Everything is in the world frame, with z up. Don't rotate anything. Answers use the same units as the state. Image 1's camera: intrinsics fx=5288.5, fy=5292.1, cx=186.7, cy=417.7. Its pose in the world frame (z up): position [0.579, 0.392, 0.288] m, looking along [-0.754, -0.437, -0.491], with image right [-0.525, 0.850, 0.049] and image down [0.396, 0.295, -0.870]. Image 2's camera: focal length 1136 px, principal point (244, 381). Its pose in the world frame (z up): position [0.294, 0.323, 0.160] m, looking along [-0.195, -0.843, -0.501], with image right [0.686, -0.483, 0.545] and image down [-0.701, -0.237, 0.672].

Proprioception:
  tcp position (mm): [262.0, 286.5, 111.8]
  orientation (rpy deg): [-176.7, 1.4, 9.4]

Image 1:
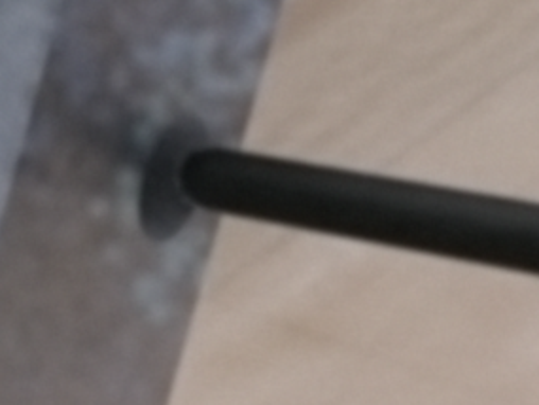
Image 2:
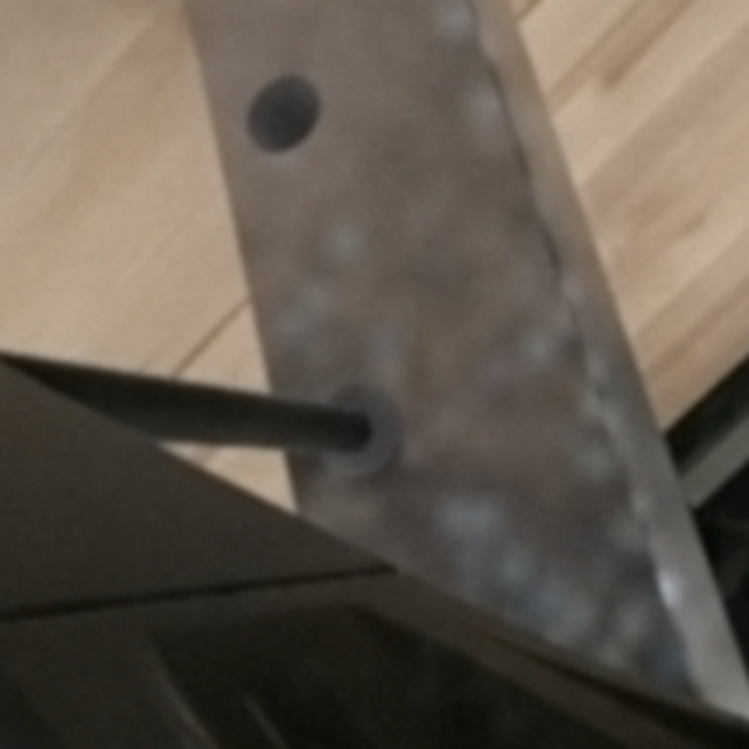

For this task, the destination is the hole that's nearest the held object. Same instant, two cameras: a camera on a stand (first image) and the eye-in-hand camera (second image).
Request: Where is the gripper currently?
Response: [262.0, 286.5, 111.8]
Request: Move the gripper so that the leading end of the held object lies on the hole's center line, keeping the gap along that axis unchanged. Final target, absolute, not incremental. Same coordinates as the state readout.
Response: [262.0, 286.5, 111.2]
